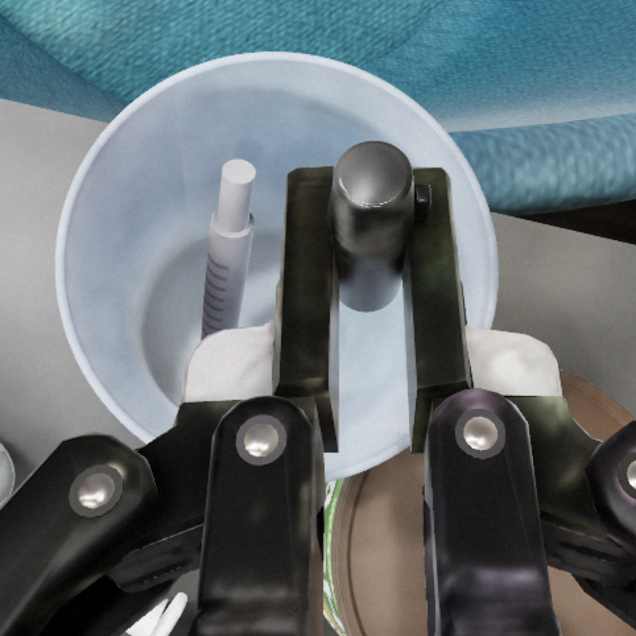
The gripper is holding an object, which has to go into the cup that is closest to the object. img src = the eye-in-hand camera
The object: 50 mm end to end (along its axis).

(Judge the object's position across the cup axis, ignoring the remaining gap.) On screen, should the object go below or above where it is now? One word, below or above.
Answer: above
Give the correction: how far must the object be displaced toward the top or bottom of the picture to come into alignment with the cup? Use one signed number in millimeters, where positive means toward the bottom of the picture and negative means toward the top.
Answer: -9 mm
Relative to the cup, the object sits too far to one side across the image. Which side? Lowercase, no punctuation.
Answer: right
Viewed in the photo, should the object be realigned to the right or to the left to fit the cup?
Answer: Left
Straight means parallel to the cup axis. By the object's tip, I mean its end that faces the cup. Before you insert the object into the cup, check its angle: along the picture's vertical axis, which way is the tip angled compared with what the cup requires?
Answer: Down
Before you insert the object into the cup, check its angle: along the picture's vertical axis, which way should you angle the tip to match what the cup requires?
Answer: Up
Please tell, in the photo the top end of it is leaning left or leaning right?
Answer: left
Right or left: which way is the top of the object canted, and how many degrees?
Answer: Left, 11 degrees
